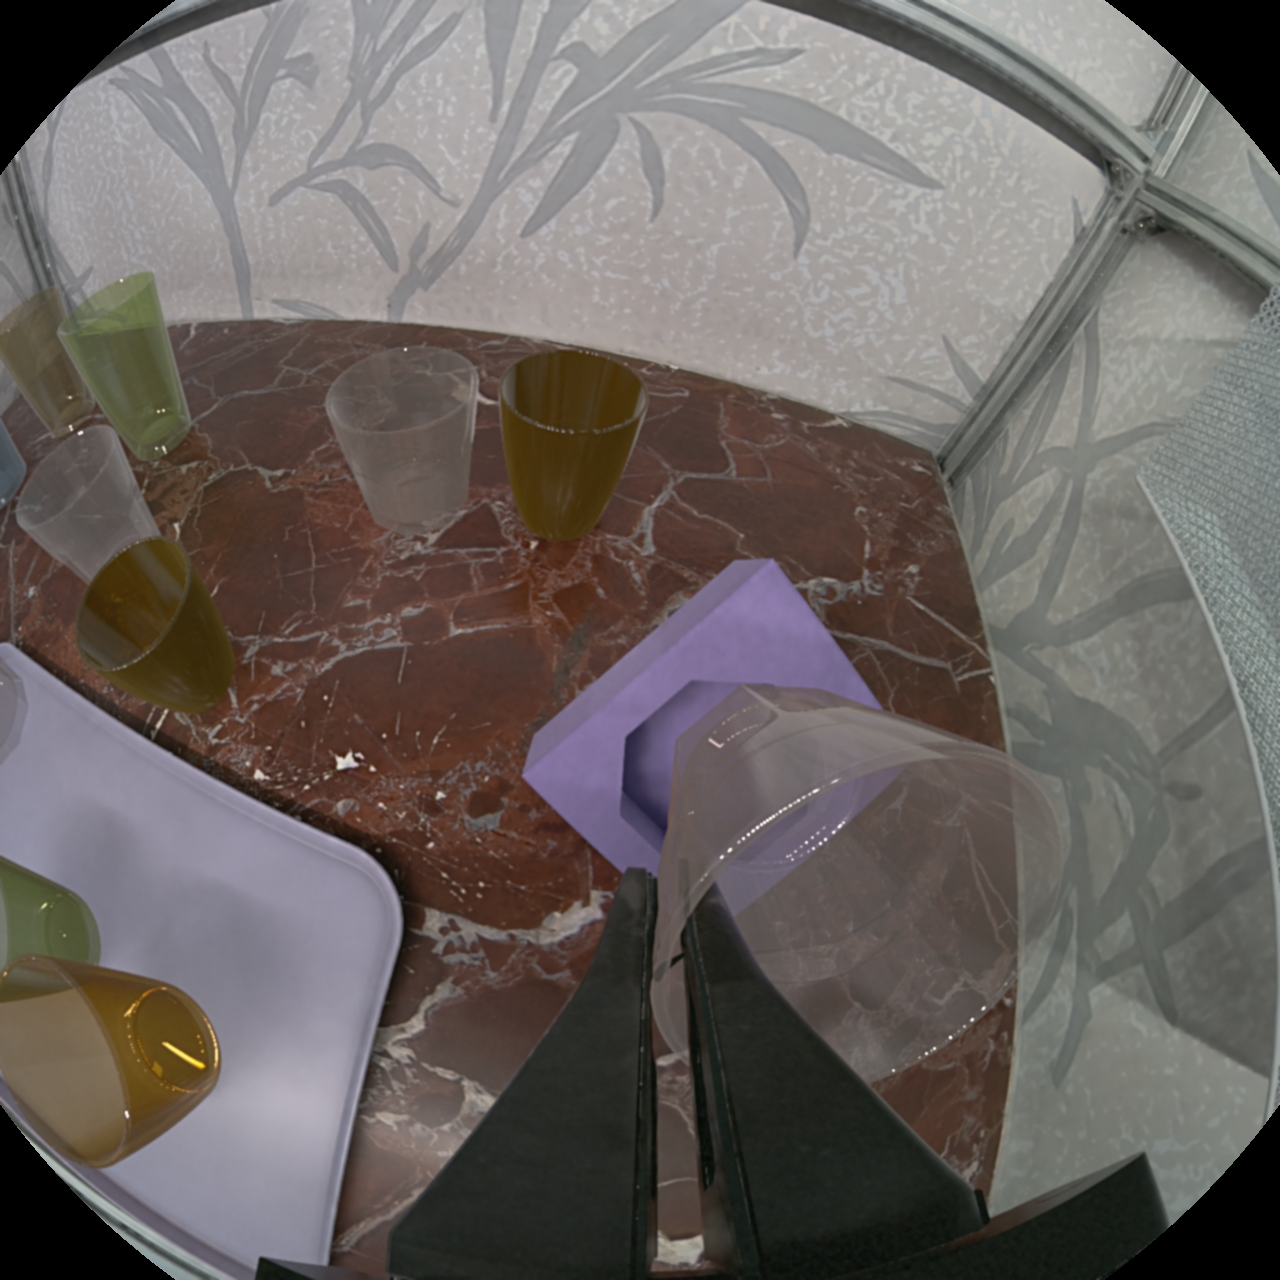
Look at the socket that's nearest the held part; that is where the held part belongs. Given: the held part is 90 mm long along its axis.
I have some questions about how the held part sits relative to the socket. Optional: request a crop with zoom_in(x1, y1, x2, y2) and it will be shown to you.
zoom_in(520, 520, 1010, 1010)
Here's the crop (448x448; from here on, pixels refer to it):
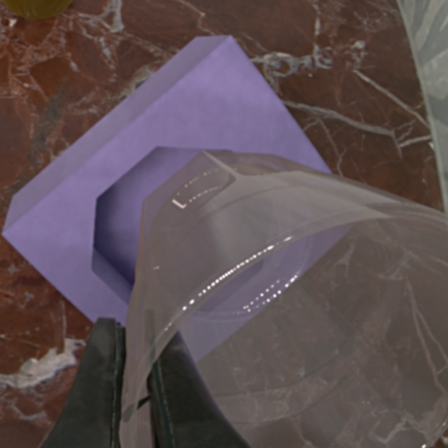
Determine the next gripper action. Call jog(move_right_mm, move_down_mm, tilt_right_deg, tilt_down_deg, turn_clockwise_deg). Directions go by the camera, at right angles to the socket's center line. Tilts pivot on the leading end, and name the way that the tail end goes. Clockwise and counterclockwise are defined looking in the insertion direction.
jog(-10.0, 6.9, 3, -1, 0)
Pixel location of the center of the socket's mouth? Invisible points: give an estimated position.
(184, 237)
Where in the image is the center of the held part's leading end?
(225, 236)
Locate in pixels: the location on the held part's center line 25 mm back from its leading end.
(246, 267)
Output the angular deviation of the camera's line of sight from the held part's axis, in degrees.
27.4
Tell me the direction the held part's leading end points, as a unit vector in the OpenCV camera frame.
[-0.04, -0.14, 0.99]
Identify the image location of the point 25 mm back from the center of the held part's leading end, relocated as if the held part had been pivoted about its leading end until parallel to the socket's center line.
(251, 265)
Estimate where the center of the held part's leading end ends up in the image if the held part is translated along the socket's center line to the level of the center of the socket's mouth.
(210, 218)
